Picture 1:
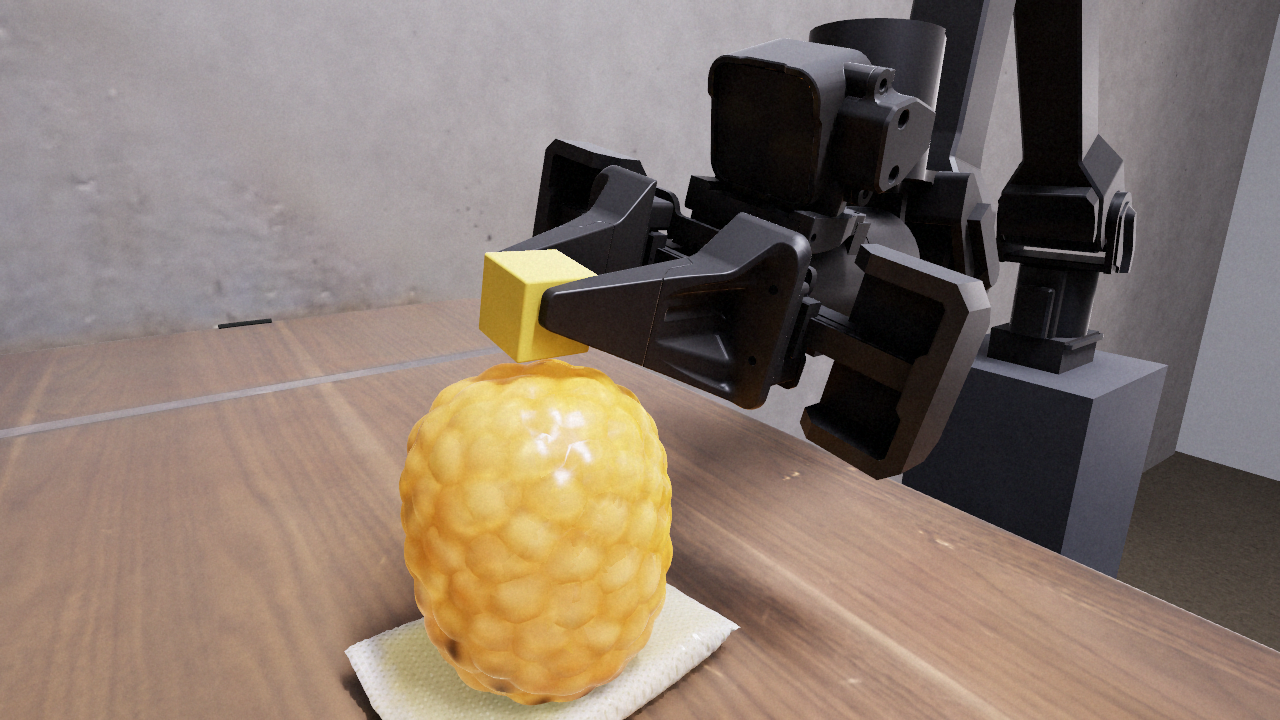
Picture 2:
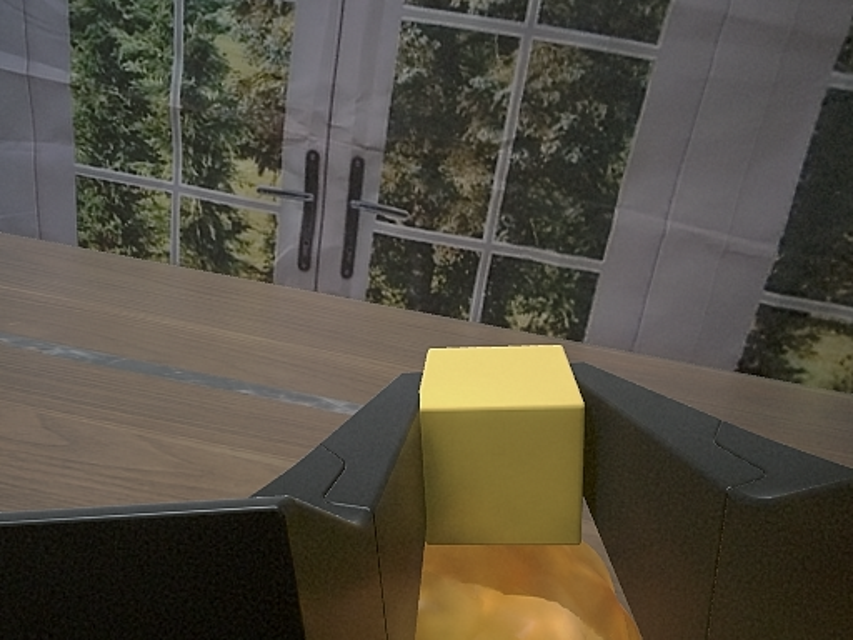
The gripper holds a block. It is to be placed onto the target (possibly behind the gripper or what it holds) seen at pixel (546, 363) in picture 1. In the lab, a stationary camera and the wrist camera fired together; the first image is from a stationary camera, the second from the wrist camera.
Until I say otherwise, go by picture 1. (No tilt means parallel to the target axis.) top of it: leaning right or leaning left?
right
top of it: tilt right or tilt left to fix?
left
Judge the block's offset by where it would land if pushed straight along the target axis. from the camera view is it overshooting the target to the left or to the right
to the left
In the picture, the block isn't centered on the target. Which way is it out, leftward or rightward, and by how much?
Leftward, 4 mm
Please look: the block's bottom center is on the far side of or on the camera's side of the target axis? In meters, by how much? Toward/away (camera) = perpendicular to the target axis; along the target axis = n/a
0.001 m to the far side
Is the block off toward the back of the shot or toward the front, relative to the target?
Toward the back
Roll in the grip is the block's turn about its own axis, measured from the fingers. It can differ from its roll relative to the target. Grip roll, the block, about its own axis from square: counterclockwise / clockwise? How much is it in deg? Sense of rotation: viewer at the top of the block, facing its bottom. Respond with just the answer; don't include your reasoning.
5° clockwise
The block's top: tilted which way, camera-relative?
Toward the camera.
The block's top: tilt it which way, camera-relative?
Away from the camera.
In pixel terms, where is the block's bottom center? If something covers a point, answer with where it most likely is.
(533, 341)
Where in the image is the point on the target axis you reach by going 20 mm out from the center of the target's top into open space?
(543, 299)
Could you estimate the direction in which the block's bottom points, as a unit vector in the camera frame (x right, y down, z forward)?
[-0.17, 0.89, 0.42]
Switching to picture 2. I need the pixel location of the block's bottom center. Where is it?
(499, 500)
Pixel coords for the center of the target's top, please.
(476, 540)
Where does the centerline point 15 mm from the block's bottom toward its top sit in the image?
(497, 424)
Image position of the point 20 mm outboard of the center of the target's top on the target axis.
(497, 438)
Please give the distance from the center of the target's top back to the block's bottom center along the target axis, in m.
0.007
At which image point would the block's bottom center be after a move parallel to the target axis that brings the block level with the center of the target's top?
(492, 534)
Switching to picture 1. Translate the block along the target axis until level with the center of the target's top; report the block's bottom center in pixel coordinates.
(534, 362)
